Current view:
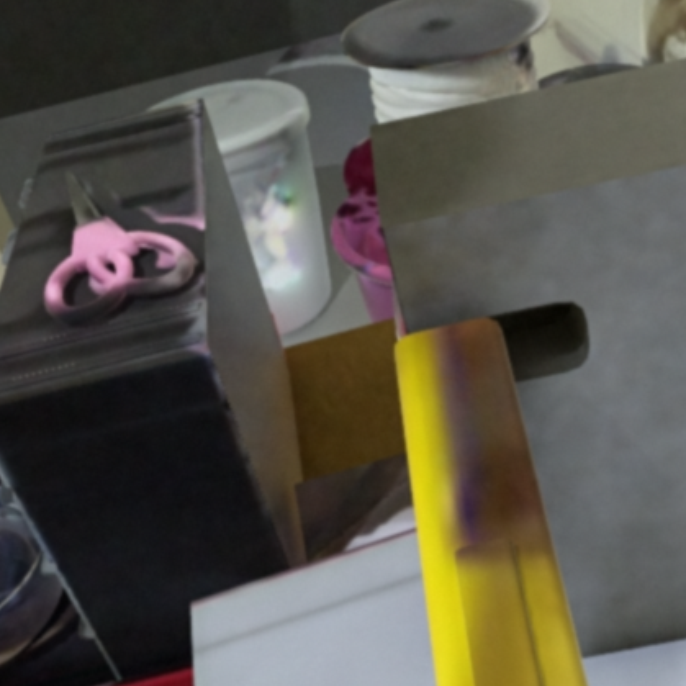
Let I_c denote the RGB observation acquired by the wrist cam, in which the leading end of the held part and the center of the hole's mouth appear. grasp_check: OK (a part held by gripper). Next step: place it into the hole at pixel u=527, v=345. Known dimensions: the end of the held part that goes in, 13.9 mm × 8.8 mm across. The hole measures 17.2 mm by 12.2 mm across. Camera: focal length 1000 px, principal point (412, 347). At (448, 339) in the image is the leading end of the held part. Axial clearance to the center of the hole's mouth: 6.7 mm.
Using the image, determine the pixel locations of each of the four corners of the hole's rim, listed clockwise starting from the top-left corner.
(458, 322), (584, 296), (592, 367), (472, 391)
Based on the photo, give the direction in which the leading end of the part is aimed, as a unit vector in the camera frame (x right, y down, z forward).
[-0.10, -0.69, 0.72]
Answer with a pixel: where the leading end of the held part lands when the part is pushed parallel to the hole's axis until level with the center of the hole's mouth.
(443, 310)
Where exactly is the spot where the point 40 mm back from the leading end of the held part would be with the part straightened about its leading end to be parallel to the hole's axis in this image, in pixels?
(492, 579)
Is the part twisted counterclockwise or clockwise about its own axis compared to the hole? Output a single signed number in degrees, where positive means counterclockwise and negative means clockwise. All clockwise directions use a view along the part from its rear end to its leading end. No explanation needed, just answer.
3
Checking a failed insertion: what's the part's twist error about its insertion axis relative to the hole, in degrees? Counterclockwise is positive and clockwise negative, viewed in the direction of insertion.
3°
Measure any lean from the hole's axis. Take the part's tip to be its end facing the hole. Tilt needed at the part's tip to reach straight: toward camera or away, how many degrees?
Away, 8°
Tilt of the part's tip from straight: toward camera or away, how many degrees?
Toward, 8°
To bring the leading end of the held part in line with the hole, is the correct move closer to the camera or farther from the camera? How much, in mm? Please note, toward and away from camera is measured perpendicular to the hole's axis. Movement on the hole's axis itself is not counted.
farther, 8.9 mm
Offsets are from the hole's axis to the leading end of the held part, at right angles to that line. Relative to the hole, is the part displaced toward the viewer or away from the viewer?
Toward the viewer
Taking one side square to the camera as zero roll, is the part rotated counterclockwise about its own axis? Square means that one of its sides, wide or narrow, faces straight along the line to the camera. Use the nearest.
yes
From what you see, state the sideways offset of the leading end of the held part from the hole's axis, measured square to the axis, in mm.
13.4 mm
